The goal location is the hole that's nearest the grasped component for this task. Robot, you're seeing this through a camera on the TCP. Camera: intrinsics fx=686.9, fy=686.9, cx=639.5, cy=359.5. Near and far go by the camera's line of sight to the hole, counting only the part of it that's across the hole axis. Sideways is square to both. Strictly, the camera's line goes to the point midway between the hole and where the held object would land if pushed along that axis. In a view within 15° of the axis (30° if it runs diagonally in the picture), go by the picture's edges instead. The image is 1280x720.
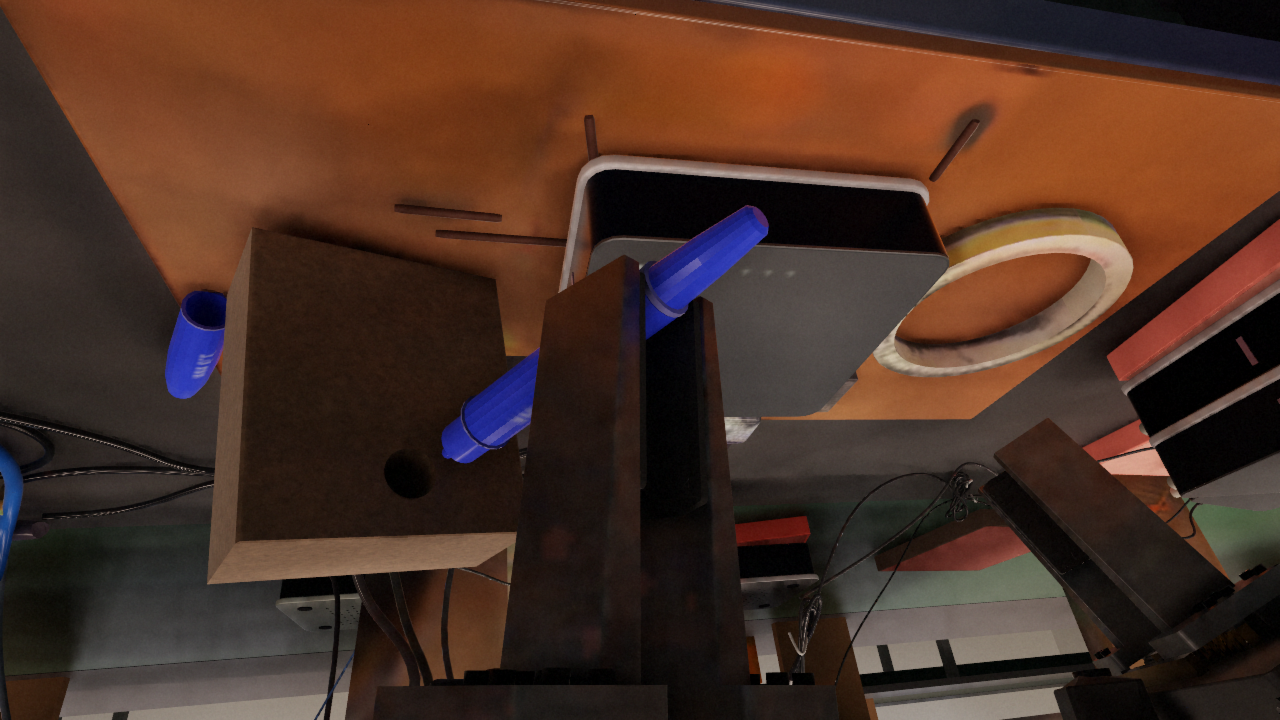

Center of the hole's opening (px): [410, 473]
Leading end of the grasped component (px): [445, 454]
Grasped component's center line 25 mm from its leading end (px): [497, 415]
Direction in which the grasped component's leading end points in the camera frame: [-0.69, 0.47, 0.55]
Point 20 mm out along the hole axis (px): [440, 444]
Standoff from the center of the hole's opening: 4.8 mm
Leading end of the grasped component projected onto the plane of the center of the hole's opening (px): [438, 461]
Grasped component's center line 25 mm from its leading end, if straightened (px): [485, 417]
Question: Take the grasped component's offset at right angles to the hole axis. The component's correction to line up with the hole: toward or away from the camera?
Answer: Toward
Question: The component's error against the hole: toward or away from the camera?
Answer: Away
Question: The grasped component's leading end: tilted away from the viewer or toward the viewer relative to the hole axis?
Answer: Toward
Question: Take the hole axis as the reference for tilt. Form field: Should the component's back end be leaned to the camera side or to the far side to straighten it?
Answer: The back end should be leaned 7° to the camera side.
